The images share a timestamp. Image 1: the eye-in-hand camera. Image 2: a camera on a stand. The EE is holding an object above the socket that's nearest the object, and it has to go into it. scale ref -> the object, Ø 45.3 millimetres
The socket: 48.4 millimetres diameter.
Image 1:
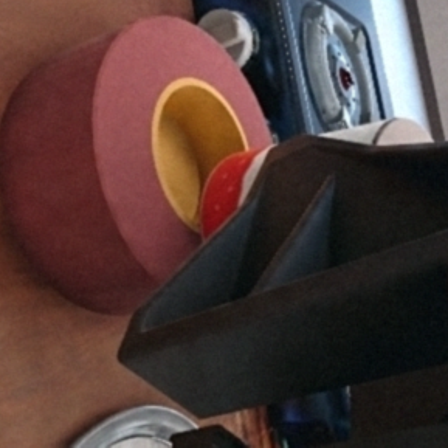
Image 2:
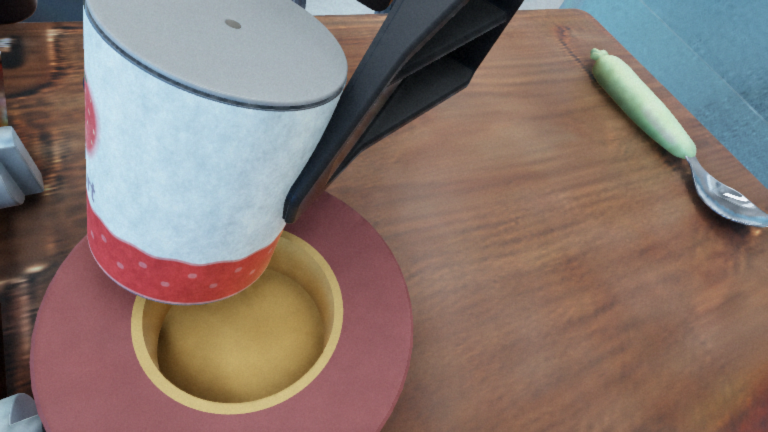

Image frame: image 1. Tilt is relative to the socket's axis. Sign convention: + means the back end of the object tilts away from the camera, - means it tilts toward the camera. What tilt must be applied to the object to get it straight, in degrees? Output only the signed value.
+14
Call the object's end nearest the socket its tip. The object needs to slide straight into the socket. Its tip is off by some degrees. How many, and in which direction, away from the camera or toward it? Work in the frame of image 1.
14 degrees, away from the camera.
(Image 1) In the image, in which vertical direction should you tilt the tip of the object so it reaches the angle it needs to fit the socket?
Down
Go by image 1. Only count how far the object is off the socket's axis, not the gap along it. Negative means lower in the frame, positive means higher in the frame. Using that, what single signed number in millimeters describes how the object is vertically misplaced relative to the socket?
-23.1 mm
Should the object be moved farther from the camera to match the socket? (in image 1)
No
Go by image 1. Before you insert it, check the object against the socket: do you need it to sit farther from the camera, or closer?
Closer
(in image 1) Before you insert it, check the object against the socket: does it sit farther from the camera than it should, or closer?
Farther
